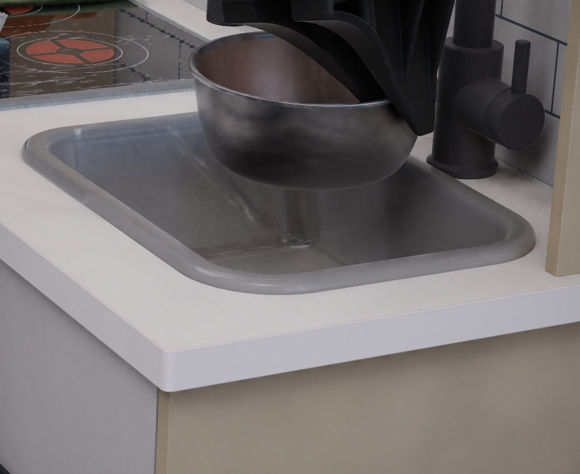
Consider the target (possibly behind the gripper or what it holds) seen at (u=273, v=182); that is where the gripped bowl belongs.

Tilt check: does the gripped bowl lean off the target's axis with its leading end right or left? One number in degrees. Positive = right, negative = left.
+1
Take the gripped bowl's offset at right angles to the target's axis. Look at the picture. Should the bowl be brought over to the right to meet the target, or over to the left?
left
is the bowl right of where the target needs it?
yes
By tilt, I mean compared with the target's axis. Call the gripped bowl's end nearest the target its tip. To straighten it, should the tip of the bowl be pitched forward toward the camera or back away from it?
The tip should be pitched forward toward the camera.
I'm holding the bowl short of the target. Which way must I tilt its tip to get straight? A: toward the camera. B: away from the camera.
A
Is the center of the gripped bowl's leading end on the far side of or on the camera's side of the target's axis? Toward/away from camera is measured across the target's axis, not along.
far side
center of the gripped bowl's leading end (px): (308, 162)
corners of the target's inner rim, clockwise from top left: (24, 135), (302, 104), (545, 235), (235, 281)
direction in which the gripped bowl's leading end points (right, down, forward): [-0.04, 0.93, 0.36]
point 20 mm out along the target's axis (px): (275, 143)
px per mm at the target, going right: 2.1
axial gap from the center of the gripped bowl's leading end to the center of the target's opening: 7.6 mm
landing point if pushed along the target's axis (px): (307, 176)
